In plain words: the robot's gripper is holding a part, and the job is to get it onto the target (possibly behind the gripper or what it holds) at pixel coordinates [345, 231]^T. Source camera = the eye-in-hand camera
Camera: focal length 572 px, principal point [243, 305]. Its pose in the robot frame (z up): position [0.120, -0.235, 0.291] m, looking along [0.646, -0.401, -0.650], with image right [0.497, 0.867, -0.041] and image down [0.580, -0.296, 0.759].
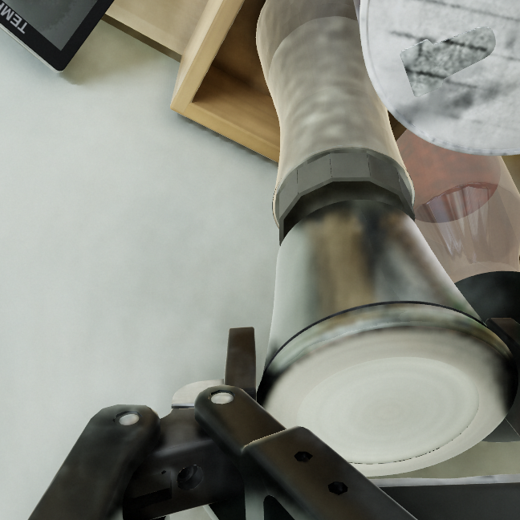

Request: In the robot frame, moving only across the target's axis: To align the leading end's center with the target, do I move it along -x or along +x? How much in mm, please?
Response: -x, 8 mm
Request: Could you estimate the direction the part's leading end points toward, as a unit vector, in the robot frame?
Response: [0.06, -0.10, -0.99]
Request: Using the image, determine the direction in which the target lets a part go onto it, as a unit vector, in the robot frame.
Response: [0.00, 0.00, -1.00]
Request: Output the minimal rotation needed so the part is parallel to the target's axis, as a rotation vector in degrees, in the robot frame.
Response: [6, 3, 0]
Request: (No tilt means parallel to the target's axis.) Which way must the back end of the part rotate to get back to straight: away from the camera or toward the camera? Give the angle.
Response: Away from the camera, 5°
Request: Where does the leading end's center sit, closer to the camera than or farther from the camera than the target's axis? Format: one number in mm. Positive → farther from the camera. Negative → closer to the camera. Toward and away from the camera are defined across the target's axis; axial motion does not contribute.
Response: +8
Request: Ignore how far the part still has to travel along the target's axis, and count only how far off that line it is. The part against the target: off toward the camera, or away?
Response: away
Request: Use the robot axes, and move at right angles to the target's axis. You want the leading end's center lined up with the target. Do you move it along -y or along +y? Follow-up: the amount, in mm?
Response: +y, 2 mm
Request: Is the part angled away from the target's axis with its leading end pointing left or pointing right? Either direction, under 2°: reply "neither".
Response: left
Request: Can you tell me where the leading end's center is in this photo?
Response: [349, 260]
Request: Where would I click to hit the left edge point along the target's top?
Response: [278, 240]
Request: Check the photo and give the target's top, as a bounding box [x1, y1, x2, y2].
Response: [278, 177, 413, 277]
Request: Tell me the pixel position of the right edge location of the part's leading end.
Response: [423, 248]
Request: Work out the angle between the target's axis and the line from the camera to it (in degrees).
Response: 42°
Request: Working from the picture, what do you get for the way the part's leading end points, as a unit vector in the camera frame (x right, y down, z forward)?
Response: [-0.02, -0.69, 0.72]
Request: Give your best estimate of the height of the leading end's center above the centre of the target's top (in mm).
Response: 5 mm
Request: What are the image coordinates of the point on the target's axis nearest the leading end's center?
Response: [346, 243]
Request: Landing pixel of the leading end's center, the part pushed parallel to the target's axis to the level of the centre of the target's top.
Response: [347, 249]
